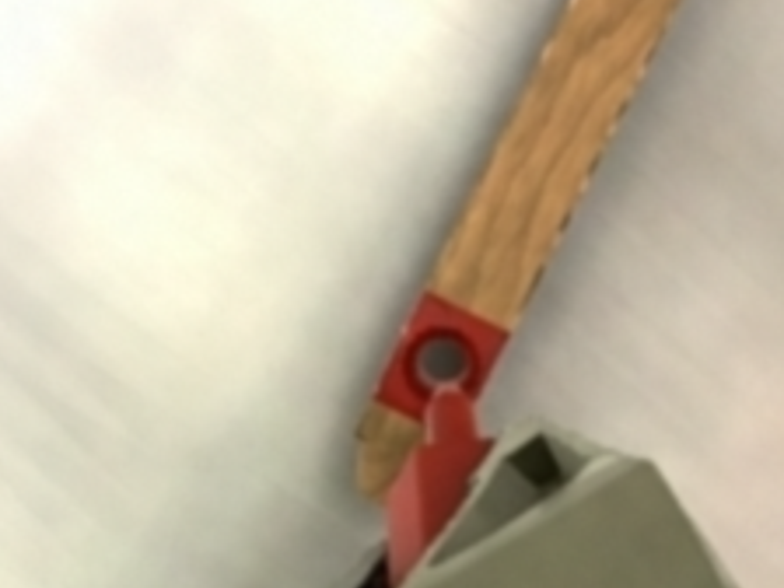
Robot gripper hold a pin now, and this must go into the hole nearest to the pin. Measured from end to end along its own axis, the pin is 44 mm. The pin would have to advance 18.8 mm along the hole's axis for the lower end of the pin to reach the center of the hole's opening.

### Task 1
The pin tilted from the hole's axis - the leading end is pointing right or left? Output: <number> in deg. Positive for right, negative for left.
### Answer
-6
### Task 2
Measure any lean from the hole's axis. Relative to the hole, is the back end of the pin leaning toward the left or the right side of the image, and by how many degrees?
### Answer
Toward the right side, 6 degrees
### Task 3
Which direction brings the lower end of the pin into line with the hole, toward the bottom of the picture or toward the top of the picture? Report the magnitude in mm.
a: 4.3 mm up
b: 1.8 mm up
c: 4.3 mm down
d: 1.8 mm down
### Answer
b
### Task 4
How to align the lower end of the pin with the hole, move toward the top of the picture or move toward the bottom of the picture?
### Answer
Up
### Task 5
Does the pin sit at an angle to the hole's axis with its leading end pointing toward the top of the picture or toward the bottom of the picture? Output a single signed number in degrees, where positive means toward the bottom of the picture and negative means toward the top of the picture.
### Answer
-27
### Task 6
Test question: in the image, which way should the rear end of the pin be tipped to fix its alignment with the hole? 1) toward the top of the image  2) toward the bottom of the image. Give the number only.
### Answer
1
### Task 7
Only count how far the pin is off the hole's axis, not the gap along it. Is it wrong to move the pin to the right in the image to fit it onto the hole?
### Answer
Yes
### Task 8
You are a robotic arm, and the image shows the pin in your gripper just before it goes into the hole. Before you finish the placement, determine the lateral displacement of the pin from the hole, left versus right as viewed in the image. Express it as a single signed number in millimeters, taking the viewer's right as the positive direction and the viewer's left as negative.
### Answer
+1.9 mm
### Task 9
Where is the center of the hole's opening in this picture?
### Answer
[440, 365]
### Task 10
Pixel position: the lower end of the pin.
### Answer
[448, 391]
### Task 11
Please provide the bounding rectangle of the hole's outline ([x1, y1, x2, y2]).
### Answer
[405, 330, 475, 400]
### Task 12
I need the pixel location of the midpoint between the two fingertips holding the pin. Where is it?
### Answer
[470, 519]
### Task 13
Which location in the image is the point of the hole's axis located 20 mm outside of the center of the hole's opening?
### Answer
[434, 380]
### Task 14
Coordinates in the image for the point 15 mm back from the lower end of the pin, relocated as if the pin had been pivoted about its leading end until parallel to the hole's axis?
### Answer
[443, 407]
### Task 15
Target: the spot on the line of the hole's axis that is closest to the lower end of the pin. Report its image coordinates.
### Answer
[434, 379]
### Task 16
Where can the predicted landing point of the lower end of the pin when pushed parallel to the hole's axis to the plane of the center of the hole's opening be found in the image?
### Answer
[452, 376]
